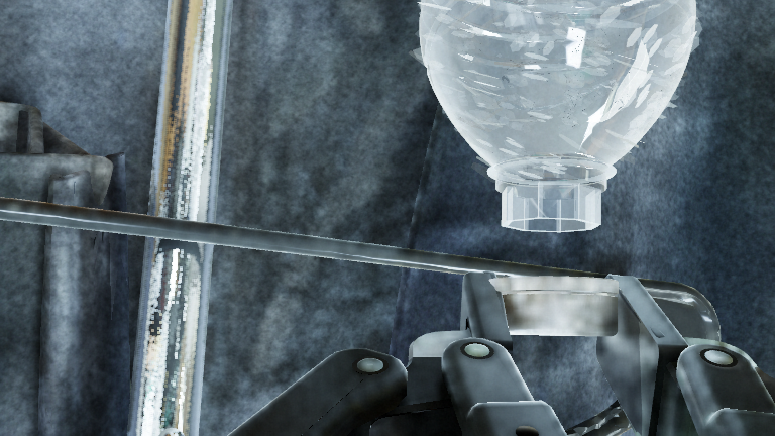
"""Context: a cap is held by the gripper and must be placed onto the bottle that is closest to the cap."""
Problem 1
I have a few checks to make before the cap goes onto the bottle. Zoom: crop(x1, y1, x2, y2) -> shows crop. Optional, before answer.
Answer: crop(440, 140, 670, 370)
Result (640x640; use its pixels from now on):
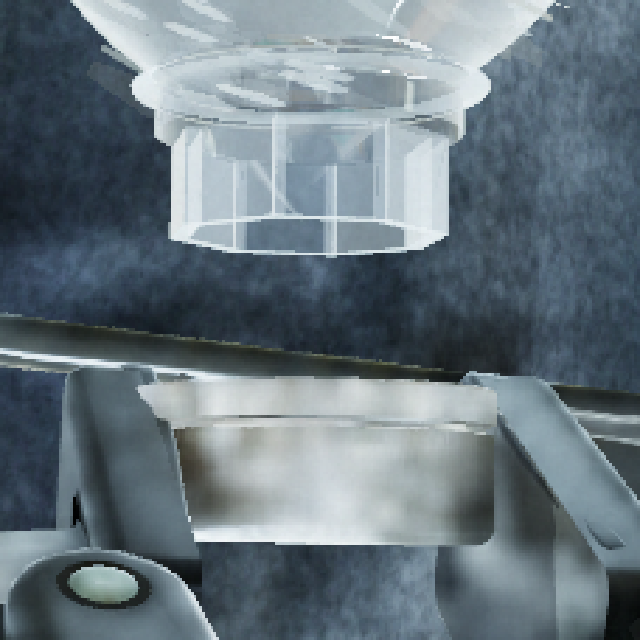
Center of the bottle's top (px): (305, 236)
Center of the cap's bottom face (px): (309, 390)
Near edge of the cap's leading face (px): (310, 377)
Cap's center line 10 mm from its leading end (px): (311, 517)
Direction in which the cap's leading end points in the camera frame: [0.02, -0.99, 0.15]
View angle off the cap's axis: 86 deg
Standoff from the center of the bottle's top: 13 mm
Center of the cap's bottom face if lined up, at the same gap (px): (304, 396)
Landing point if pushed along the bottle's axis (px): (311, 224)
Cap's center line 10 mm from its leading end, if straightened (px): (308, 517)
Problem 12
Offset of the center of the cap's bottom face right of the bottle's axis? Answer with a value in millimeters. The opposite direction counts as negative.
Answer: 0
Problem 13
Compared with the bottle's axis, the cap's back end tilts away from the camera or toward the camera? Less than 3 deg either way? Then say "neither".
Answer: neither
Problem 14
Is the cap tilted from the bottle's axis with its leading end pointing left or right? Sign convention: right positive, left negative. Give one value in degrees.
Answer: -1
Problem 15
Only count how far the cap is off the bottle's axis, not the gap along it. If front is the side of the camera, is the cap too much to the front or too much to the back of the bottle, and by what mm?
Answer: Too much to the front, 7 mm.
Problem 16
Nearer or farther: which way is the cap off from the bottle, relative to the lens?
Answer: Nearer
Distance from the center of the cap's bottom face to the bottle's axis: 7 mm
